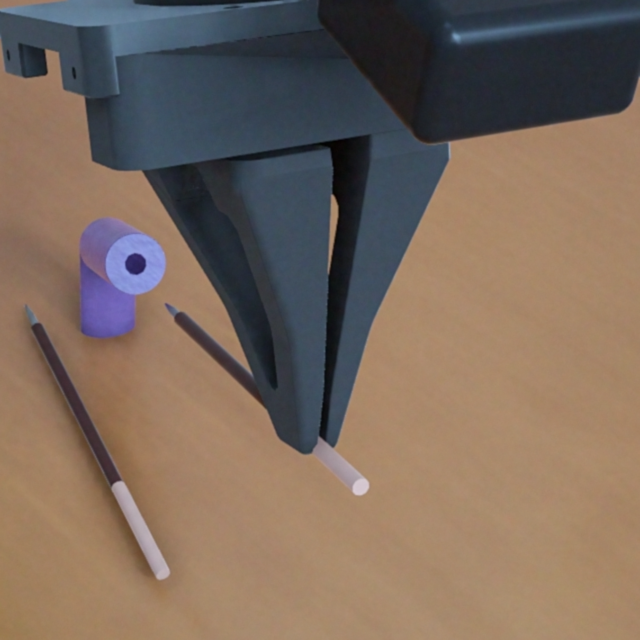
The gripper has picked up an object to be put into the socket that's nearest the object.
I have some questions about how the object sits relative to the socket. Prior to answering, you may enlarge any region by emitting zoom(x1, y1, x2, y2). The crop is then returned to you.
zoom(100, 220, 220, 340)
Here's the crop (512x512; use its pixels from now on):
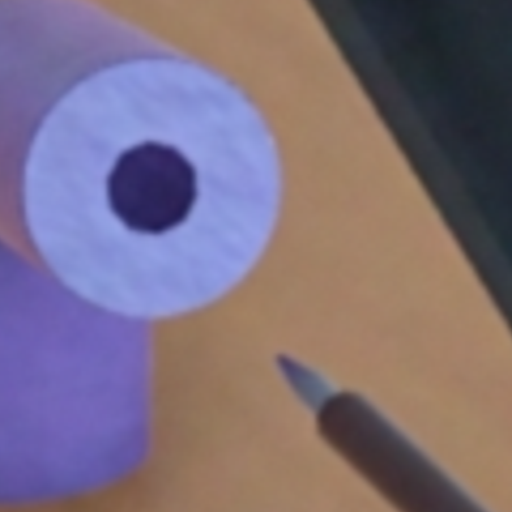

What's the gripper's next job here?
Tilt the object's back end 8° left and 11° up in the image, pivoting on its leading end. Move the object 4.4 mm left and 8.7 mm up in the image. Then guide it straight in.
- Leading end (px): (278,357)
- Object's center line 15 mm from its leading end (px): (362,436)
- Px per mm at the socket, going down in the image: 15.2
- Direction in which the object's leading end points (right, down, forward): [-0.42, -0.33, 0.84]
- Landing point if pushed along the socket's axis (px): (220,316)
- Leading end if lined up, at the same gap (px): (207,224)
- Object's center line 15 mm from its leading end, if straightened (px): (330,394)
